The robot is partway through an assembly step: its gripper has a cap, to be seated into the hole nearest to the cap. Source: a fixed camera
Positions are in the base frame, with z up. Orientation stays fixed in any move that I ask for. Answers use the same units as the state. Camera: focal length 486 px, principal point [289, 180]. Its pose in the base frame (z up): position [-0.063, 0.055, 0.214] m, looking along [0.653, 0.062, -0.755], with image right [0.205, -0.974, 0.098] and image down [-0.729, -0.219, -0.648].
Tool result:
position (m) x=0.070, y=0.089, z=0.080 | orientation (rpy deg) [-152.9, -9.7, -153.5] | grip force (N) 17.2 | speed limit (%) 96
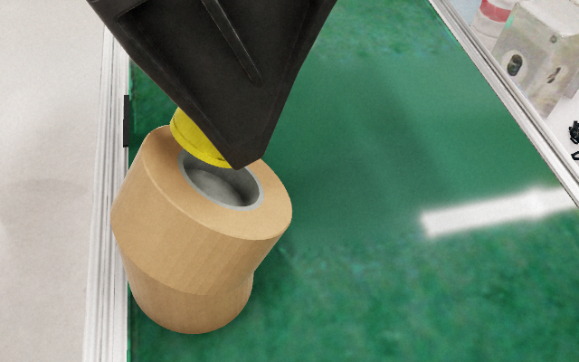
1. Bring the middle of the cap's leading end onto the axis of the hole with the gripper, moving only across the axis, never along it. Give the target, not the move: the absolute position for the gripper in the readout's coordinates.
x=0.070, y=0.078, z=0.075
